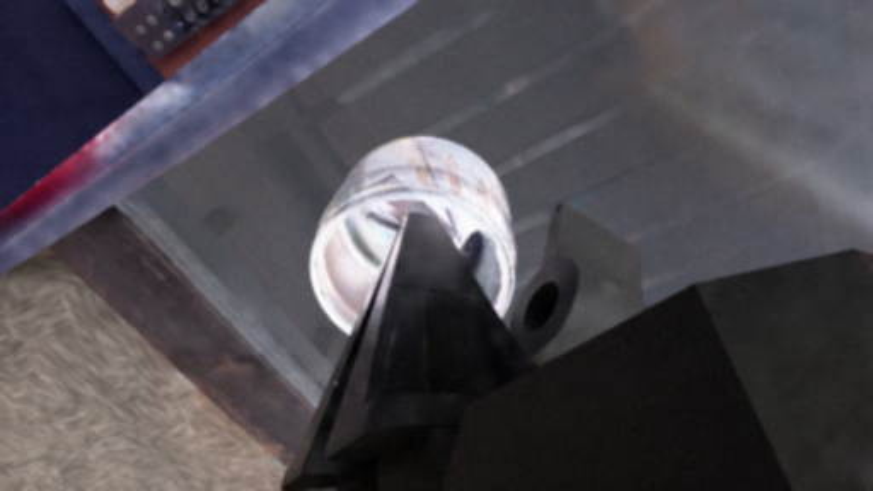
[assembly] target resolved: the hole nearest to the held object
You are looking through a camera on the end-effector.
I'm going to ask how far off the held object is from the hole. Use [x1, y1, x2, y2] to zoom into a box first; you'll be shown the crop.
[220, 40, 630, 450]
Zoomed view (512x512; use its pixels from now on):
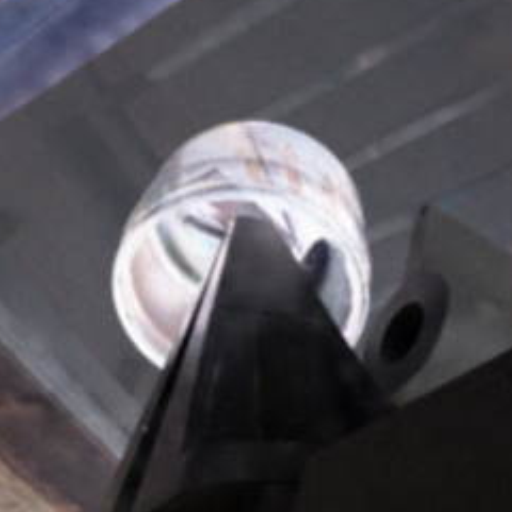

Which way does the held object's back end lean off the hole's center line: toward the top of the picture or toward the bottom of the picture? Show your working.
Leading end at (326, 277)
30 mm back along its center line: (221, 233)
If it were straight, that would be at (225, 221)
The difference has a component of 12.1 px toward the bottom of the picture
At about 4.06 px/mm, that's 12.1 / 4.06 = 3.0 mm
Its back end leans asin(3.0 / 30) = 6° that way, so its leading end points toward the top of the picture
=> down

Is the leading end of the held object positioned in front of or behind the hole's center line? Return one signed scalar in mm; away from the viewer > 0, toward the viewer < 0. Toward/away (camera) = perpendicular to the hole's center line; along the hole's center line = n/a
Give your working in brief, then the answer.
Leading end at (326, 277), hole at (401, 332)
Gap along the axis ≈ 30.2 mm
Pushed straight in, it lands at (420, 329)
Its miss has a component of 15.2 px toward the viewer
Scale that way ≈ 1.74 px/mm
Offset = 15.2 / 1.74 = 8.7 mm
=> -8.7

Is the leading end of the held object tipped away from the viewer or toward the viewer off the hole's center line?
away

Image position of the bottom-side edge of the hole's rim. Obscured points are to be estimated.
(384, 362)

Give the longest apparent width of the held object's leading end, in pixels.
73 px

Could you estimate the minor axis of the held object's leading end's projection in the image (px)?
28 px

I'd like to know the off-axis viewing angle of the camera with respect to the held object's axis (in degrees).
67°

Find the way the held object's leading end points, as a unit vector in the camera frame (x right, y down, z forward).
[0.88, 0.37, 0.29]
